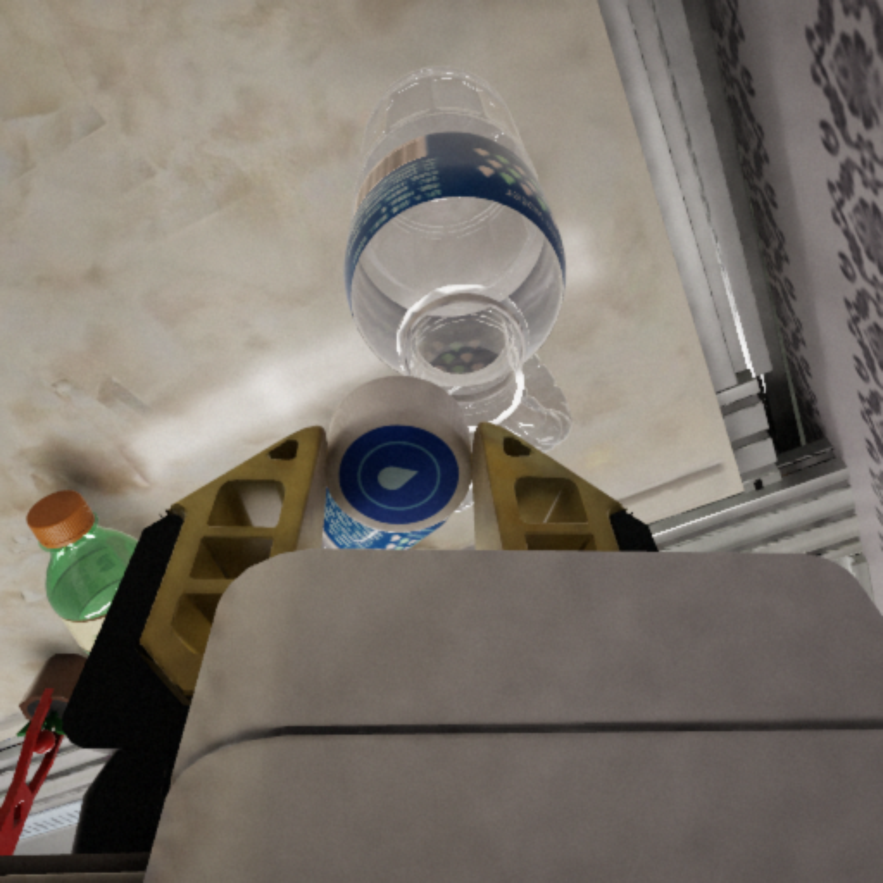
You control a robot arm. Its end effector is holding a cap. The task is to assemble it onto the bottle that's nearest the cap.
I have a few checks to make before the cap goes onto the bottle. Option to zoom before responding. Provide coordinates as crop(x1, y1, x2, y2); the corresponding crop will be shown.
crop(160, 290, 520, 650)
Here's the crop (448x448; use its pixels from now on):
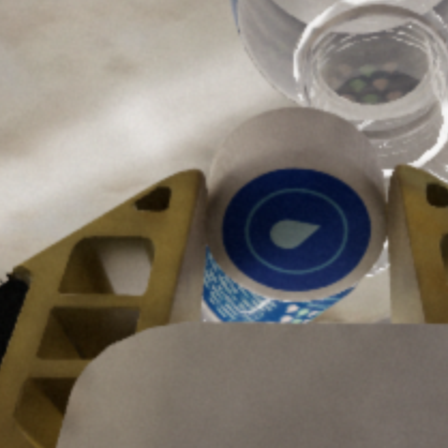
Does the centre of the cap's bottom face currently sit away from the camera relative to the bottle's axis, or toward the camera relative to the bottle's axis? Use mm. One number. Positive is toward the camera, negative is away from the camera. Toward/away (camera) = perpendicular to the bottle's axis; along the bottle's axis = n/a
-3.9
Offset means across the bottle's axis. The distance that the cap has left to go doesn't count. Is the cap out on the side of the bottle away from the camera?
Yes
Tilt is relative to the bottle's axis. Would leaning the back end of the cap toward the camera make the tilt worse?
Yes
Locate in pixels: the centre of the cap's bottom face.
x=297, y=184
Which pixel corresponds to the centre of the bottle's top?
x=381, y=123
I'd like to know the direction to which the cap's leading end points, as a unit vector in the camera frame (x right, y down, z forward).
[-0.05, -0.52, 0.86]
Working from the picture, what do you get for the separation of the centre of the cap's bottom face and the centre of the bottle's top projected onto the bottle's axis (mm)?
11.7 mm
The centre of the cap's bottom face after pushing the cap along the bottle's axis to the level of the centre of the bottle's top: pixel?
x=297, y=144
